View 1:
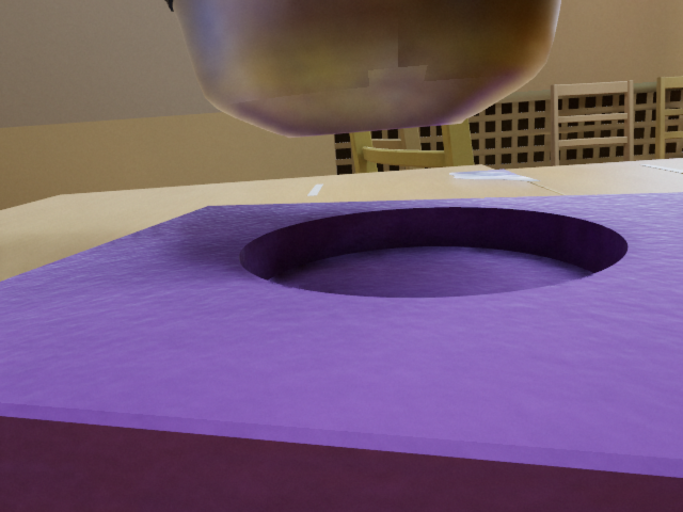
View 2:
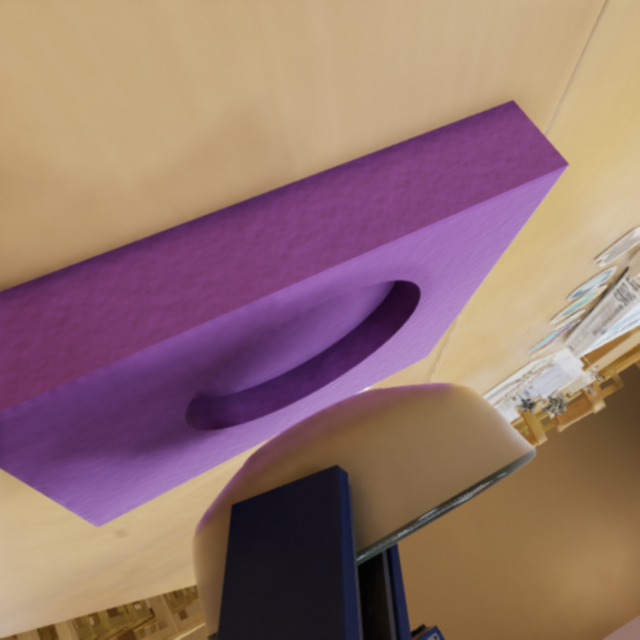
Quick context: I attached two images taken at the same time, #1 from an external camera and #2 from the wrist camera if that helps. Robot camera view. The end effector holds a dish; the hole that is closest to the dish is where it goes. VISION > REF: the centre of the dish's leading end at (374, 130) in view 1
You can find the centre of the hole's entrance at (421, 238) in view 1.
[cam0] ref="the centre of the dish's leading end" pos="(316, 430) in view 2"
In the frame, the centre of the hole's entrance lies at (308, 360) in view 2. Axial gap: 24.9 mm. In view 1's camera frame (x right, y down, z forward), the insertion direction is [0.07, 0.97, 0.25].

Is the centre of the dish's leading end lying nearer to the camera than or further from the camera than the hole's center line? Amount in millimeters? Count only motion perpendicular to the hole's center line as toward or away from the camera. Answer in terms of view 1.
further, 20.3 mm
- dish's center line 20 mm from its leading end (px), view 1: (368, 50)
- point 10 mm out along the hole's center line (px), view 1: (420, 196)
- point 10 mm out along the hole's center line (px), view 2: (323, 386)
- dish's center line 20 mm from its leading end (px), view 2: (351, 496)
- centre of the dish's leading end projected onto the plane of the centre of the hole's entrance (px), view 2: (274, 356)
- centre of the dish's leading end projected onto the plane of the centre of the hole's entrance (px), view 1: (378, 223)
